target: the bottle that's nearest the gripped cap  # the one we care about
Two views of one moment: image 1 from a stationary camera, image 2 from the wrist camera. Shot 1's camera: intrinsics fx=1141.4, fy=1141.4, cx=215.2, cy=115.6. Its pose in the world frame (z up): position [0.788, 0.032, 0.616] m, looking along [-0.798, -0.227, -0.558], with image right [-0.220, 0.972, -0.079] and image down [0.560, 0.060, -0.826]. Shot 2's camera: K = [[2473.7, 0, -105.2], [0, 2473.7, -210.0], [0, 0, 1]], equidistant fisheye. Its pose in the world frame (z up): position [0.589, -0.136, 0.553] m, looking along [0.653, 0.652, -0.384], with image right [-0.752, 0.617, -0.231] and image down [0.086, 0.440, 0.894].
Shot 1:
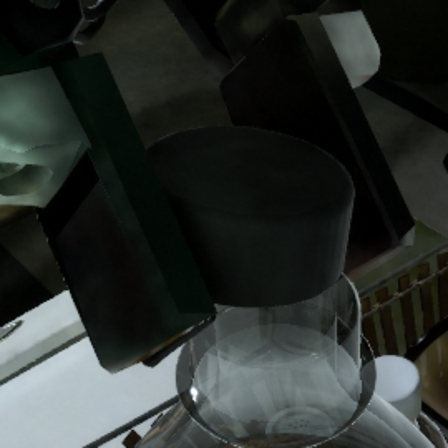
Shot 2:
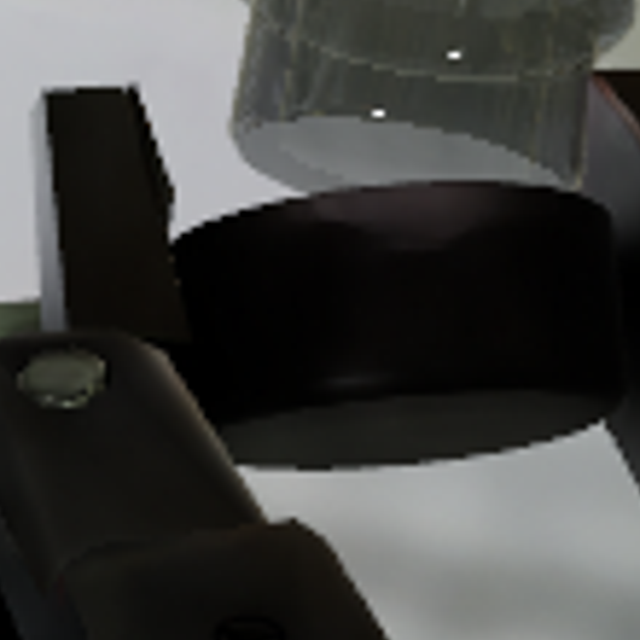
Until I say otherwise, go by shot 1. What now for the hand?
Swing the gripped cap's tail end 11° left and 10° toward the camera, pivoting on its leading end. Shift the gripped cap 4 mm right and 4 mm toward the camera. Then slide it straight on.
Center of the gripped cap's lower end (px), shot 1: [236, 249]
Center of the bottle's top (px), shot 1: [270, 301]
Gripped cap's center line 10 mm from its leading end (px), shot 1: [244, 185]
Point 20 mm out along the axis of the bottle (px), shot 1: [262, 188]
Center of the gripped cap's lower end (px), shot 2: [384, 243]
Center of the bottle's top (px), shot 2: [398, 174]
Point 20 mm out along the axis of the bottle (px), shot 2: [345, 458]
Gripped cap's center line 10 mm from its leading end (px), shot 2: [396, 392]
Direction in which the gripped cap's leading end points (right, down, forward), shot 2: [-0.02, -0.91, 0.42]
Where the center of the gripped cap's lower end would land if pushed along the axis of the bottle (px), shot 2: [401, 150]
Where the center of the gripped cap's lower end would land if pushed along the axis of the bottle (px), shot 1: [239, 283]
